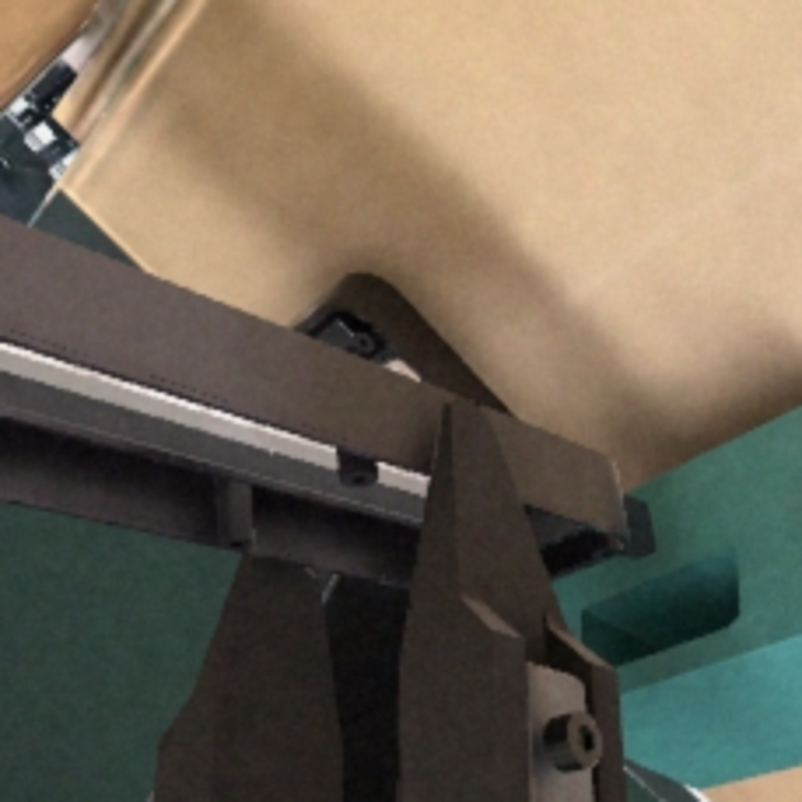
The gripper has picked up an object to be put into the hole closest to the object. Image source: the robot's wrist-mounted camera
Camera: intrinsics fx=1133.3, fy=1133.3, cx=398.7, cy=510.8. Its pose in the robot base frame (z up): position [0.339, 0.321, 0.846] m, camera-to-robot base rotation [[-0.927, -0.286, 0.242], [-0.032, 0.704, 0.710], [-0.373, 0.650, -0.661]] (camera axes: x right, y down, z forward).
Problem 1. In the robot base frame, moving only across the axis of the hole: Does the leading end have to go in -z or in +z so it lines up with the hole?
+z
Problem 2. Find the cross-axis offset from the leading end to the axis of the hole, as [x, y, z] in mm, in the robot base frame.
[-1.6, 0.8, 4.8]
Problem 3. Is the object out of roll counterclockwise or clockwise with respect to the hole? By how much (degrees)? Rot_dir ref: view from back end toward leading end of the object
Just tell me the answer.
counterclockwise, 1°
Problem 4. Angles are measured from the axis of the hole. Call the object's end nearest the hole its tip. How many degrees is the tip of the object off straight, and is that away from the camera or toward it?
15°, away from the camera
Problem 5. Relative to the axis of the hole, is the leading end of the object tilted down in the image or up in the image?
up
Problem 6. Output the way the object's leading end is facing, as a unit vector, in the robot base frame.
[-0.55, 0.60, -0.58]
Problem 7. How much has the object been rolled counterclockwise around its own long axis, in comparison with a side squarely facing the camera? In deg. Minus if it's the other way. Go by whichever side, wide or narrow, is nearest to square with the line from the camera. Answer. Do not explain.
32
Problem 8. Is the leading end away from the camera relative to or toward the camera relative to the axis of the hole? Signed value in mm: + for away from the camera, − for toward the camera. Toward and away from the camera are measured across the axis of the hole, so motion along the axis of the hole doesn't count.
3.5
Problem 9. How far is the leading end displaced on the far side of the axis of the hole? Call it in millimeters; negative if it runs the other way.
3.5
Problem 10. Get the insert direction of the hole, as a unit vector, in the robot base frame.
[-0.72, 0.60, -0.34]
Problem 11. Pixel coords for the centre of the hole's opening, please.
(654, 615)
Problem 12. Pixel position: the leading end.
(589, 552)
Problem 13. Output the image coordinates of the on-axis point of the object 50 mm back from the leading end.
(353, 483)
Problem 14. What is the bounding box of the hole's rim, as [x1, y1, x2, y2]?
[579, 544, 741, 680]
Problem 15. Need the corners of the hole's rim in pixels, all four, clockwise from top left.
(581, 608), (736, 544), (741, 623), (579, 680)
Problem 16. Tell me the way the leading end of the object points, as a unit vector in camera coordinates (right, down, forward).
[0.71, 0.20, 0.68]
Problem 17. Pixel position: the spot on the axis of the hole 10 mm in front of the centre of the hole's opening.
(611, 591)
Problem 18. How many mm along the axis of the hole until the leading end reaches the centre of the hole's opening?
14.7 mm
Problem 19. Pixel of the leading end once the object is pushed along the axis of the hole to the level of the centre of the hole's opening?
(653, 587)
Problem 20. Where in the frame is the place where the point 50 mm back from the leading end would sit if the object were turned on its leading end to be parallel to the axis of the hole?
(330, 406)
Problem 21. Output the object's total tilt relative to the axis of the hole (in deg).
17°
